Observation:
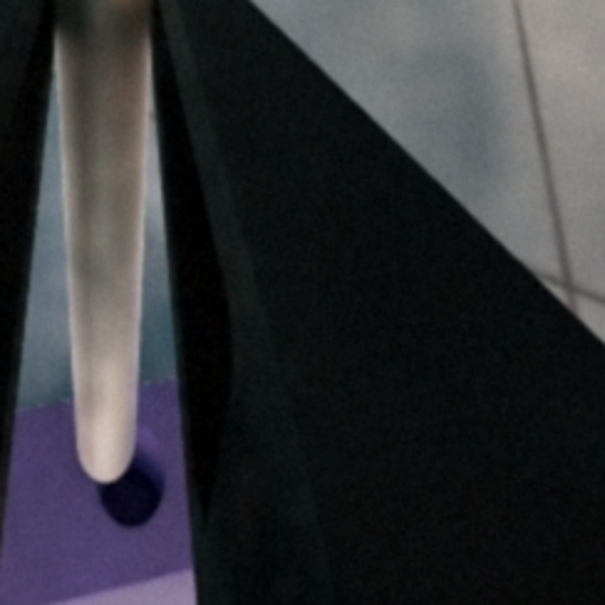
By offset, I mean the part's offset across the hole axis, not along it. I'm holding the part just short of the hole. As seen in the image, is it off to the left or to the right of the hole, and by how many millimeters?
To the left, 6.7 mm

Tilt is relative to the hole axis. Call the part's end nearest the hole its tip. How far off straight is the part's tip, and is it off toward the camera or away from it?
6°, away from the camera

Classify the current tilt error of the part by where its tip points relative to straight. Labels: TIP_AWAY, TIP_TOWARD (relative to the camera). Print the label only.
TIP_AWAY

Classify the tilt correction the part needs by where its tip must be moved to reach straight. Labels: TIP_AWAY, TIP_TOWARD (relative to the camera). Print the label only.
TIP_TOWARD

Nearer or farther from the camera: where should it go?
farther
